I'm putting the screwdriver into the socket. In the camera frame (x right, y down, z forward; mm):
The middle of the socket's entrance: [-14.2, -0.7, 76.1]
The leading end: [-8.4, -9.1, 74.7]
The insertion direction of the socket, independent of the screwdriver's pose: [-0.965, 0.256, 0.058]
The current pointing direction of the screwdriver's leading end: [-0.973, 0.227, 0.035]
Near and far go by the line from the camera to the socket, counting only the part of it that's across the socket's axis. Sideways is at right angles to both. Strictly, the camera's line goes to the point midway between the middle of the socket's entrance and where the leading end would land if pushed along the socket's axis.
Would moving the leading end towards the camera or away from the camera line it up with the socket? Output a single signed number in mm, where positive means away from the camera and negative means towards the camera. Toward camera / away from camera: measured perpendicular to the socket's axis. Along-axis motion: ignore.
0.3

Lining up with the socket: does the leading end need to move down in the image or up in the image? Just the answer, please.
Down

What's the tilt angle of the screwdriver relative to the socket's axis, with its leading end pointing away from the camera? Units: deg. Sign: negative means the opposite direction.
-1

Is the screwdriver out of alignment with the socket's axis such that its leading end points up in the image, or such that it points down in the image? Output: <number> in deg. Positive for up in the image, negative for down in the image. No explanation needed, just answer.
2
